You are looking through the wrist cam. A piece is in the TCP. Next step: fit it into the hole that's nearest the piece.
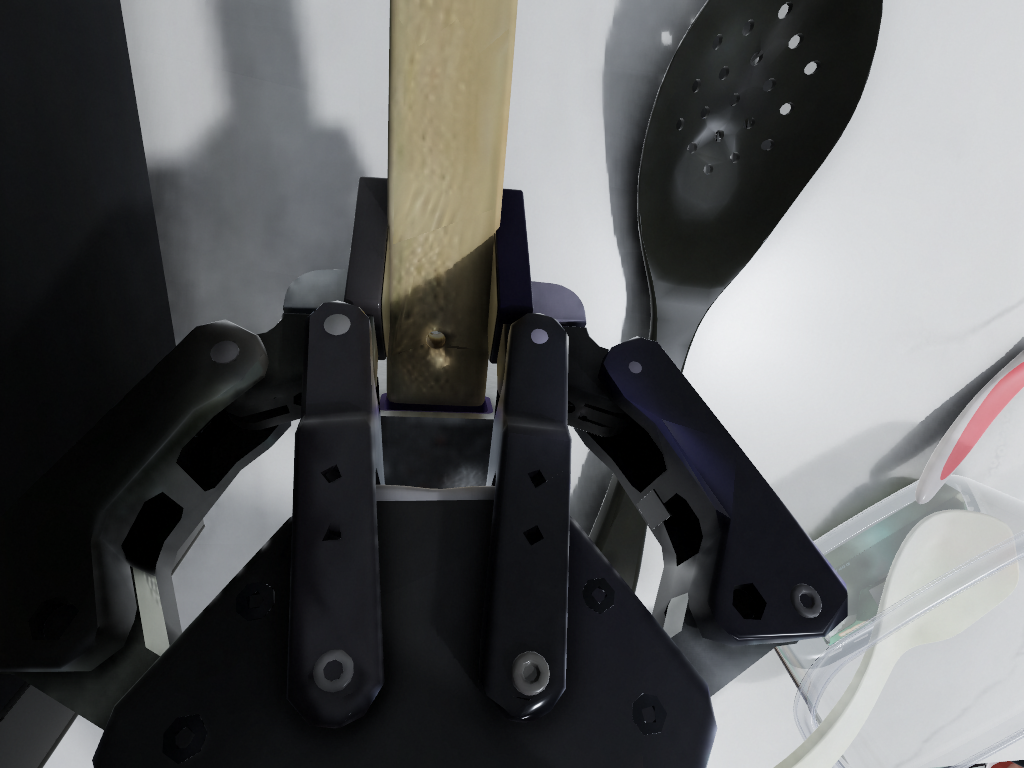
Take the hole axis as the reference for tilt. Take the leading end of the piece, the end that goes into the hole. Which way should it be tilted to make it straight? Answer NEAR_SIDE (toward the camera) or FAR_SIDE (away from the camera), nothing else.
NEAR_SIDE
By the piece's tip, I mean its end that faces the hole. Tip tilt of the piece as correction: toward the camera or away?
As correction, the tip should be tilted 8° toward the camera.
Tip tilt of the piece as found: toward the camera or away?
As found, the tip is tilted 8° away from the camera.
